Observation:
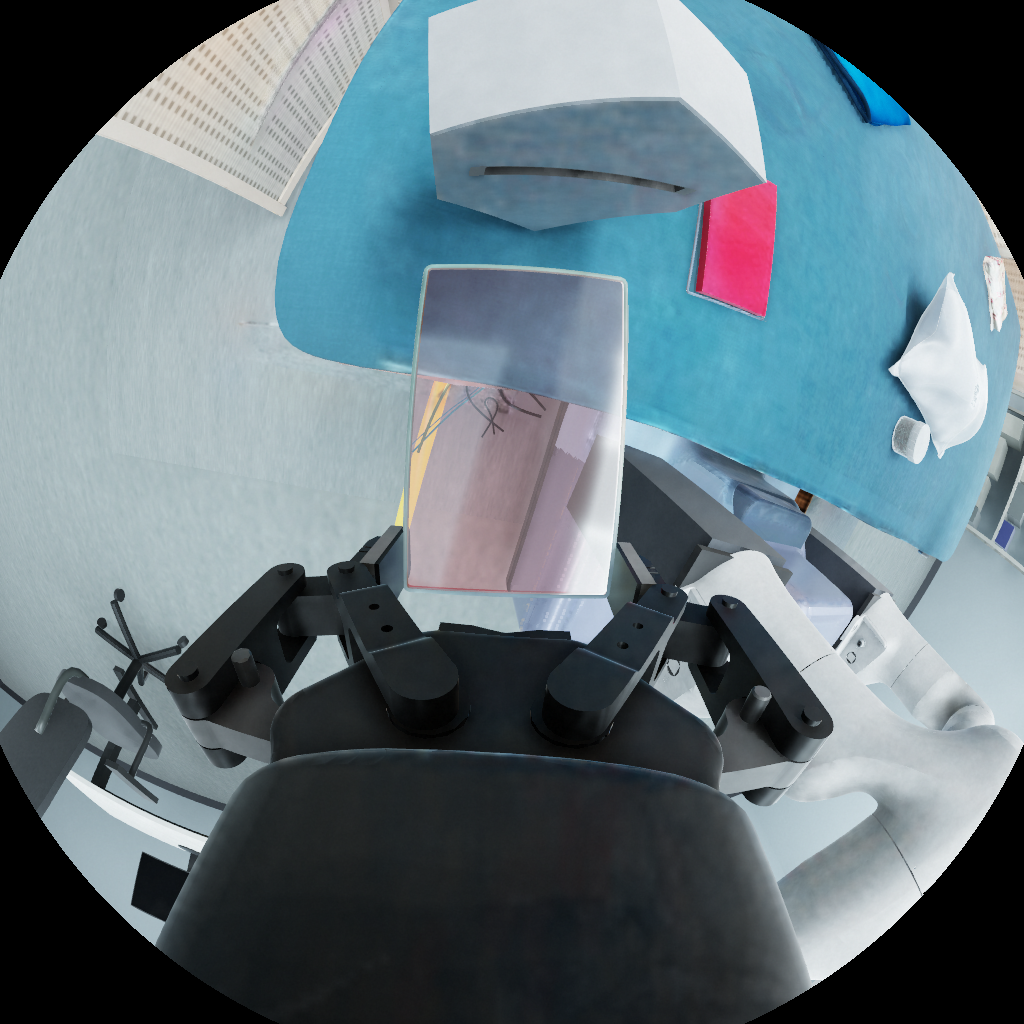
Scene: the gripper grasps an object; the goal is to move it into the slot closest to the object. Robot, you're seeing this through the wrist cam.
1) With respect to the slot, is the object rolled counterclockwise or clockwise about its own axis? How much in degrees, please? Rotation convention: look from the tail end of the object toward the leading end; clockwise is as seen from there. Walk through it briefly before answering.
Across its leading end, its midline runs from x=426, y=266 to x=623, y=278
Matched to the slot, that would run from x=424, y=260 to x=618, y=283
So it's rolled about 9° counterclockwise
Answer: 9 degrees counterclockwise

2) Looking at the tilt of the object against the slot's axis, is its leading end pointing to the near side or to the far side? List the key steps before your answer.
If it were straight, the object would be seen about 82° from end-on
It's seen about 65° from end-on
Its tail end leans 82 - 65 = 17° to the near side, so its leading end points to the far side
Answer: far side

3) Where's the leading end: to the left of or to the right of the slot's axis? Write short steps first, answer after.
Leading end at x=525, y=267, slot at x=590, y=175
Gap along the axis ≈ 39.1 mm
Pushed straight in, it lands at x=519, y=174
Its miss has a component of 70.8 px left
Scale that way ≈ 2.7 px/mm
Offset = 70.8 / 2.7 = 26.2 mm
Answer: left

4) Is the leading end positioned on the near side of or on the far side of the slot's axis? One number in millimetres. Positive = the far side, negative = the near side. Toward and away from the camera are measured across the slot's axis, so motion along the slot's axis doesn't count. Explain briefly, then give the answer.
Leading end at x=525, y=267, slot at x=590, y=175
Gap along the axis ≈ 39.1 mm
Pushed straight in, it lands at x=519, y=174
Its miss has a component of 2.9 px to the near side
Scale that way ≈ 0.87 px/mm
Offset = 2.9 / 0.87 = 3.3 mm
Answer: -3.3

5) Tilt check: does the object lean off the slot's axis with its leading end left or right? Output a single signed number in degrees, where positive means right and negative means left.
+4

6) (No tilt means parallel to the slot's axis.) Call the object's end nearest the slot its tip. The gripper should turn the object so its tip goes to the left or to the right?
So the tip goes to the left.
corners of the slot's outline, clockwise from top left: x=485, y=166, x=686, y=187, x=675, y=192, x=483, y=174
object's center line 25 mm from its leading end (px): x=521, y=329
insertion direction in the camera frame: [-0.05, -0.88, -0.47]
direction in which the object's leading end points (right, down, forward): [0.06, -0.98, -0.19]
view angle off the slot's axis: 69 degrees
